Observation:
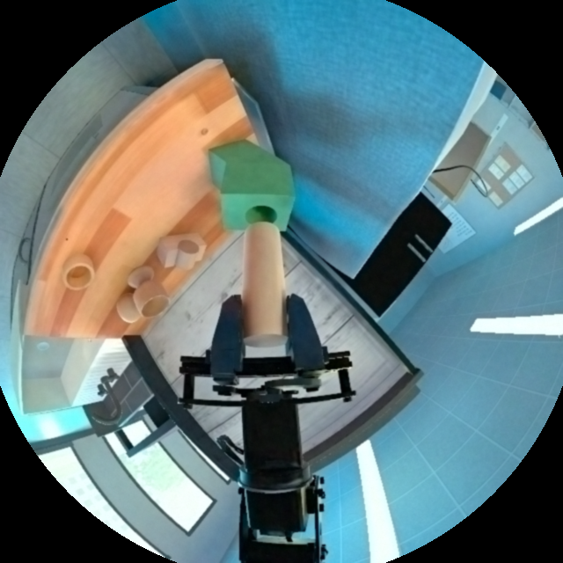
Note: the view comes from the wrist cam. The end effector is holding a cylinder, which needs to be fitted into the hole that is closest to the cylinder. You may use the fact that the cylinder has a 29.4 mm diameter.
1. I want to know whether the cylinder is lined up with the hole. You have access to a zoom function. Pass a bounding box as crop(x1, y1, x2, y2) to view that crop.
crop(150, 160, 380, 390)
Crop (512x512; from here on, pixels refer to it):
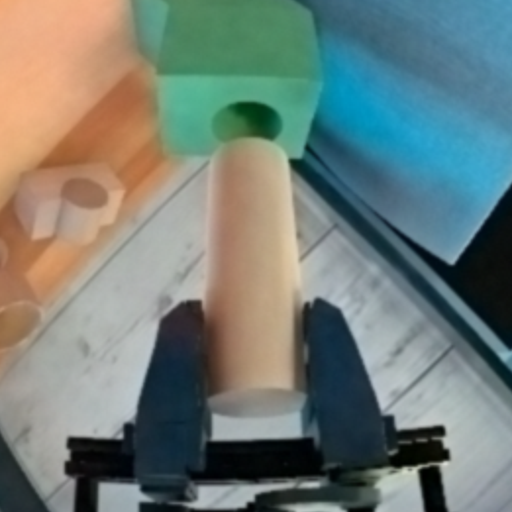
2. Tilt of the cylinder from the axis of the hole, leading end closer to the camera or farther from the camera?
farther
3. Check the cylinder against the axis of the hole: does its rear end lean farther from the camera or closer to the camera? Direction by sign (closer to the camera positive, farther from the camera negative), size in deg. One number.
9
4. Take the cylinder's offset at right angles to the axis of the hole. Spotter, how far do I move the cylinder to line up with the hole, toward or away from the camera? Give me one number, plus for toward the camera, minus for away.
-8.2 mm
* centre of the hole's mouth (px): (246, 126)
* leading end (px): (249, 166)
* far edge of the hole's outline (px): (247, 148)
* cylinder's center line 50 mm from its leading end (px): (252, 281)
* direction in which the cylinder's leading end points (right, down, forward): [-0.08, -0.84, 0.54]
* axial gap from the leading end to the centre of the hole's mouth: 27.3 mm
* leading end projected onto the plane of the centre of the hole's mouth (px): (248, 113)
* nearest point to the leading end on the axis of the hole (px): (247, 179)
